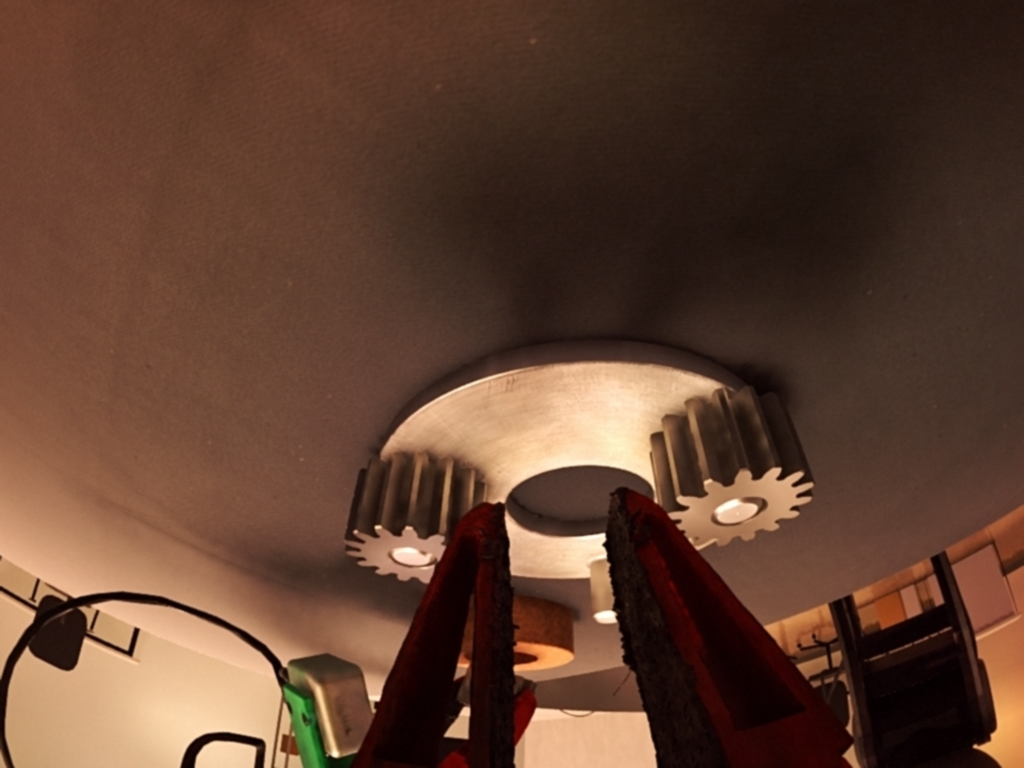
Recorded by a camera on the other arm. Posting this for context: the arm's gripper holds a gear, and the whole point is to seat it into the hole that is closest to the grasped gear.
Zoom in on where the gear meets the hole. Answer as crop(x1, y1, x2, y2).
crop(430, 610, 560, 740)
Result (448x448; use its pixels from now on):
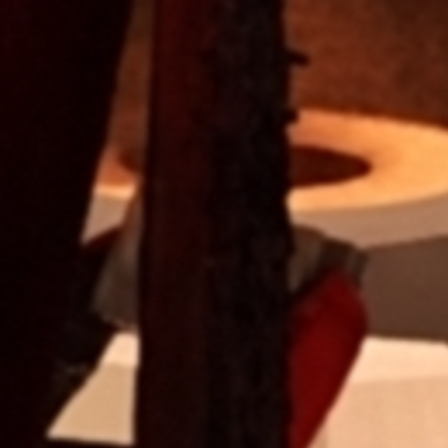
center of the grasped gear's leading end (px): (253, 220)
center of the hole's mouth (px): (244, 166)
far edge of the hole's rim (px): (244, 190)
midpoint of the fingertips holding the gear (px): (262, 269)
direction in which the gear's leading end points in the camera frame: [0.31, -0.73, 0.61]
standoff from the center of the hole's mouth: 9.6 mm
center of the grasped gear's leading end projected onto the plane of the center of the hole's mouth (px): (254, 168)
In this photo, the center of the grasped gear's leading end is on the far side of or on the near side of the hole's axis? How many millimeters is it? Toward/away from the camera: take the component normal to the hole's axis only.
Hard to tell from this view: probably between 3.0 mm to the near side and 11.0 mm to the far side. I'd look again from closer, or from another side.
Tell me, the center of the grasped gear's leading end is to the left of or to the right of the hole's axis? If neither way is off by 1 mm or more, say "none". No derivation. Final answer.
right
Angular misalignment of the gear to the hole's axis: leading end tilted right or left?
right
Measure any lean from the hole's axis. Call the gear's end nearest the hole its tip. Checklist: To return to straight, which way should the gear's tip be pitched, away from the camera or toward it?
The tip should be pitched 3° away from the camera.
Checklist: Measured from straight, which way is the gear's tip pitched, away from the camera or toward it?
The tip is pitched 3° toward the camera.
